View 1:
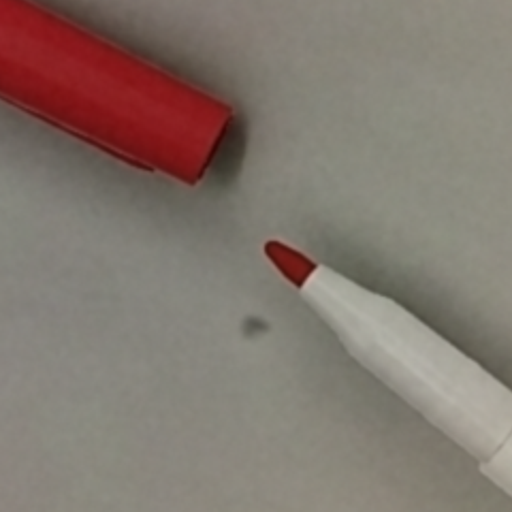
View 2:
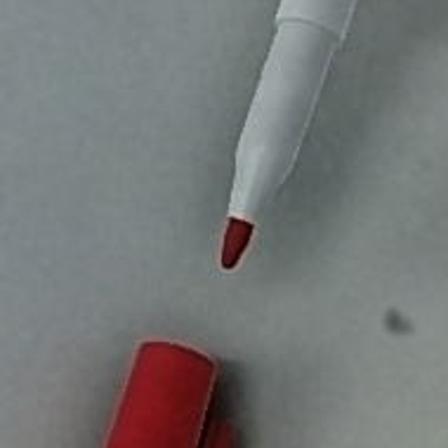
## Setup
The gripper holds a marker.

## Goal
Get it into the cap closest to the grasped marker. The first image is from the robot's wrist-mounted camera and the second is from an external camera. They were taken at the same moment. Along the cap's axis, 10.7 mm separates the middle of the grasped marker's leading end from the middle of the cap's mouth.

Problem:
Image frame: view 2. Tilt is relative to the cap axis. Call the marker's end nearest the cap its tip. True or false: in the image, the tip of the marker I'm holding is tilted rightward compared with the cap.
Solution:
False
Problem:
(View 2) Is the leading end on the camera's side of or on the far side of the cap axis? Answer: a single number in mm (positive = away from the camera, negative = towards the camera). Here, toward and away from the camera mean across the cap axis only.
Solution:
-8
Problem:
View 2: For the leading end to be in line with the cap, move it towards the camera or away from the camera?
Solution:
Away
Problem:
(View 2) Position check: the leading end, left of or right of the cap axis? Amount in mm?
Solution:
Right, 3 mm
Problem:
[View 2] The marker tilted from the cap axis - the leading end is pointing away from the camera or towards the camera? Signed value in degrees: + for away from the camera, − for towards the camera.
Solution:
+14
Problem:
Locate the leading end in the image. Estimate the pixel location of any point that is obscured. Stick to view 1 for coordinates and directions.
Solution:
(265, 243)
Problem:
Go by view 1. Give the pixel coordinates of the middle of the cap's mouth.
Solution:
(214, 147)
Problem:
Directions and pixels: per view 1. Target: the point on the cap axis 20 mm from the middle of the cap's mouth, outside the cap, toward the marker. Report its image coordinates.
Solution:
(362, 221)
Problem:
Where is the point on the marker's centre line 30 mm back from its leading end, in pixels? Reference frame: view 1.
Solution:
(469, 404)
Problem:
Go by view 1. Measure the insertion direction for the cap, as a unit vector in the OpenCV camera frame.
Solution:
[-0.89, -0.45, -0.03]
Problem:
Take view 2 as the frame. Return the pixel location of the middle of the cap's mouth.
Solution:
(178, 356)
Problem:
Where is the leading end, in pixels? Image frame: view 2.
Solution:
(226, 269)
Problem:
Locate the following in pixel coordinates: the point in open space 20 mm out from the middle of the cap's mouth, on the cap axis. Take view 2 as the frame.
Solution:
(217, 224)
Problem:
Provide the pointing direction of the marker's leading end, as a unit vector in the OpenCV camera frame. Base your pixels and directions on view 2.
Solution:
[-0.32, 0.90, -0.29]
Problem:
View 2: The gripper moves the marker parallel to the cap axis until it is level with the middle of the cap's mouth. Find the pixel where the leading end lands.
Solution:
(203, 345)
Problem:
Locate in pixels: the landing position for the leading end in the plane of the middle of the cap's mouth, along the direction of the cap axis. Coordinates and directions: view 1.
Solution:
(184, 202)
